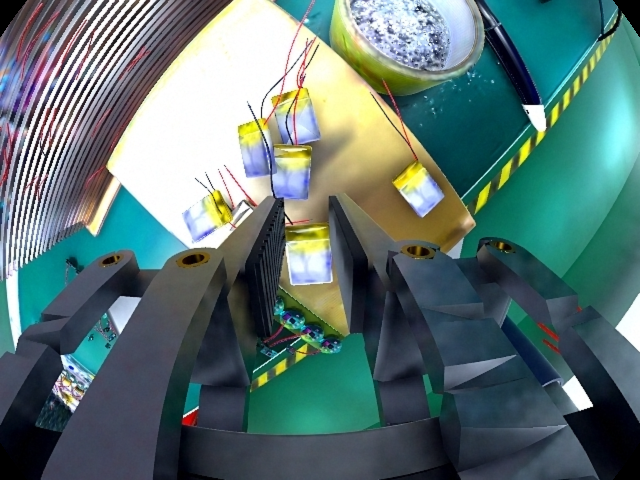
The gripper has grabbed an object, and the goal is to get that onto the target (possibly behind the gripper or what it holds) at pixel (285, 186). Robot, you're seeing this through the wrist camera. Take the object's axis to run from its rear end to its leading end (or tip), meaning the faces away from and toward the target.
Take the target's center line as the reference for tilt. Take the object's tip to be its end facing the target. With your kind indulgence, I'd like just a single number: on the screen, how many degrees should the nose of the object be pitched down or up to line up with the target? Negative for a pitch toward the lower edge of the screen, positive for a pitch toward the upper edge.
-3°

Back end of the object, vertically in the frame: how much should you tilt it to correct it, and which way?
3°, up

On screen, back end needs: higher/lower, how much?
Higher, 3°
